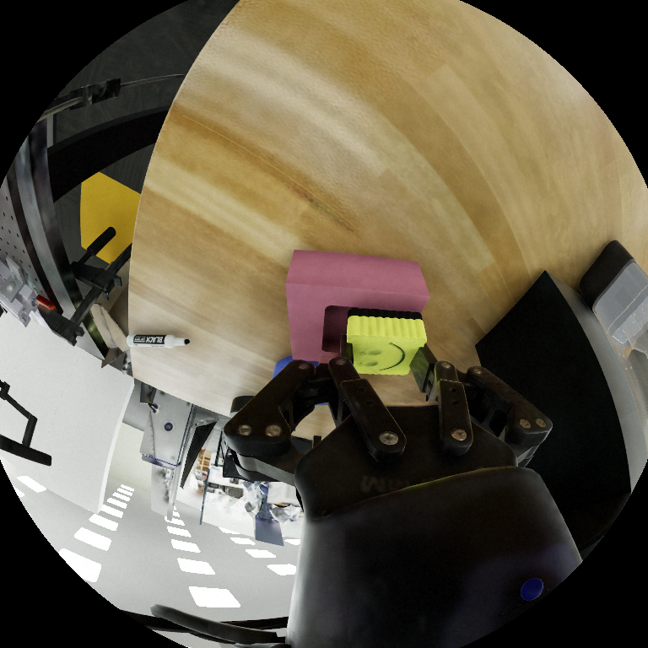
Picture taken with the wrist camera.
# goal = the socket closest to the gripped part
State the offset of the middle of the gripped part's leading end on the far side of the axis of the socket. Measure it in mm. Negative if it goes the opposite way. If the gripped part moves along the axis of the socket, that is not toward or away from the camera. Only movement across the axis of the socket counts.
-1.4

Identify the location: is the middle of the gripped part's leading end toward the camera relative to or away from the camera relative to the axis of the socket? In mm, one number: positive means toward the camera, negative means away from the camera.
1.4

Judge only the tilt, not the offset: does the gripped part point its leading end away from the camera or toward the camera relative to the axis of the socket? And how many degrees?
0°

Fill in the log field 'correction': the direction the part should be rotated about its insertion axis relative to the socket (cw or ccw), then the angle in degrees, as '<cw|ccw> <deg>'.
cw 4

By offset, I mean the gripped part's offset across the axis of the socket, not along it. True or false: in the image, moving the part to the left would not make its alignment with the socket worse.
True

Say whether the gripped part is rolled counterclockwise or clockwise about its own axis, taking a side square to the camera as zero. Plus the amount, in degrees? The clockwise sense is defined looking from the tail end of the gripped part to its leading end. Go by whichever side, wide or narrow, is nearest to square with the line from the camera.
clockwise, 12°

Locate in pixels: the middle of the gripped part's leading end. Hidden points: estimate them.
(380, 332)

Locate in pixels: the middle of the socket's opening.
(360, 333)

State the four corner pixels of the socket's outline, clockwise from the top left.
(325, 304), (408, 311), (387, 355), (321, 351)

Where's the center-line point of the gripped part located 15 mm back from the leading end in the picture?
(381, 350)

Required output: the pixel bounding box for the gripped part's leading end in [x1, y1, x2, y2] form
[344, 307, 423, 352]

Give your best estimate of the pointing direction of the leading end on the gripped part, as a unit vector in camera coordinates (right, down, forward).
[0.08, -0.78, 0.62]

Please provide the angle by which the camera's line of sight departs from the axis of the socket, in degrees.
53°

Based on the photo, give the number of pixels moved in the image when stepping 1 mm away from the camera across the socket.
0.8

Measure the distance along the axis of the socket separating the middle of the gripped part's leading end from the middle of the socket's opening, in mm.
1.4 mm

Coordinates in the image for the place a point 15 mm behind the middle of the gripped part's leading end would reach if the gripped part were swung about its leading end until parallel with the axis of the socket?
(382, 349)

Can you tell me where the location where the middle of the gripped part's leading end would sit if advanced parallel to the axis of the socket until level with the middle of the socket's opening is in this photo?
(380, 331)

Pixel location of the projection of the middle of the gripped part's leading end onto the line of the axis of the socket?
(360, 335)

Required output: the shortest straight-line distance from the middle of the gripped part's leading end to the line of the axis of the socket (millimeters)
14.6 mm
